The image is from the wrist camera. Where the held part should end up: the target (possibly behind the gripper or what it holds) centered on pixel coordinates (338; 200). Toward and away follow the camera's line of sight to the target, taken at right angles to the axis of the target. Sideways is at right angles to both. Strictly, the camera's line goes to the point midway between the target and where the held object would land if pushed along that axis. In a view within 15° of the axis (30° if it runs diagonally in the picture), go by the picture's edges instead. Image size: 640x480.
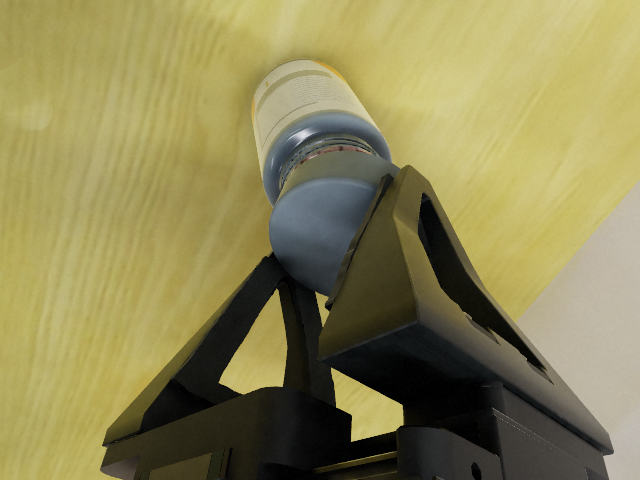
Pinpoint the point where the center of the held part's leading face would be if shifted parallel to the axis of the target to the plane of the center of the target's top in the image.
(346, 200)
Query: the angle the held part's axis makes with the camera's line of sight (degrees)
38°
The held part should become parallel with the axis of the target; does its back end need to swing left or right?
Right
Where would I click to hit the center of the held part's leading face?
(353, 216)
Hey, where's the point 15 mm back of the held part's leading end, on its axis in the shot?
(344, 244)
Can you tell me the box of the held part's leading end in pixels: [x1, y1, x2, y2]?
[281, 150, 429, 272]
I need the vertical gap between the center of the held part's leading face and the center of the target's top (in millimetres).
11.2 mm
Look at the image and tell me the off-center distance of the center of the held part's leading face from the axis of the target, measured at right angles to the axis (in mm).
2.8 mm
